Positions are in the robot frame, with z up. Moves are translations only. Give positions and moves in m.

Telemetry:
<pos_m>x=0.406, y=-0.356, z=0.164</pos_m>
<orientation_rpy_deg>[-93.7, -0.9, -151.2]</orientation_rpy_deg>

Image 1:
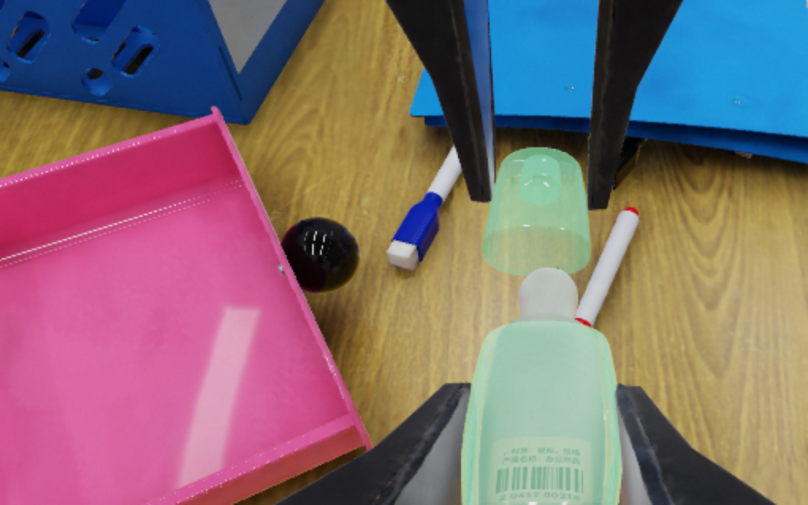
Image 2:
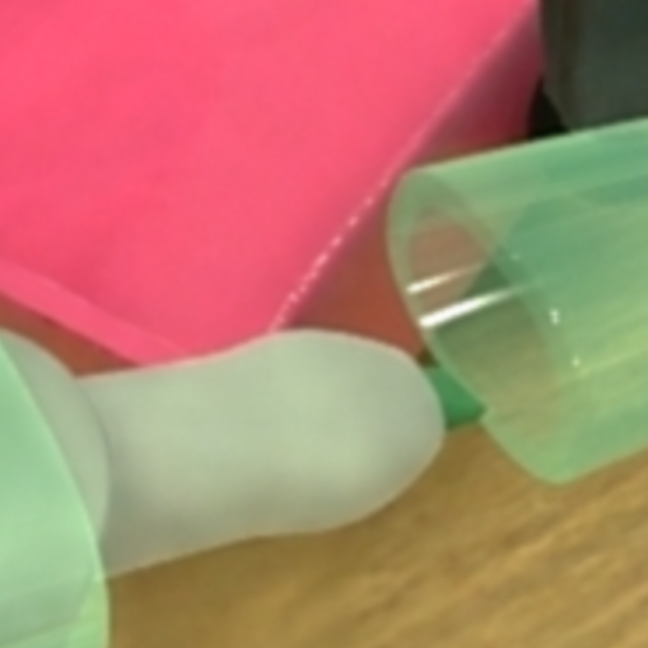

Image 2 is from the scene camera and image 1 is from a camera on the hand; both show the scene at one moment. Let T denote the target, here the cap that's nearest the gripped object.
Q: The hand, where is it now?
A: x=0.406, y=-0.356, z=0.164
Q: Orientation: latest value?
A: [-93.7, -0.9, -151.2]
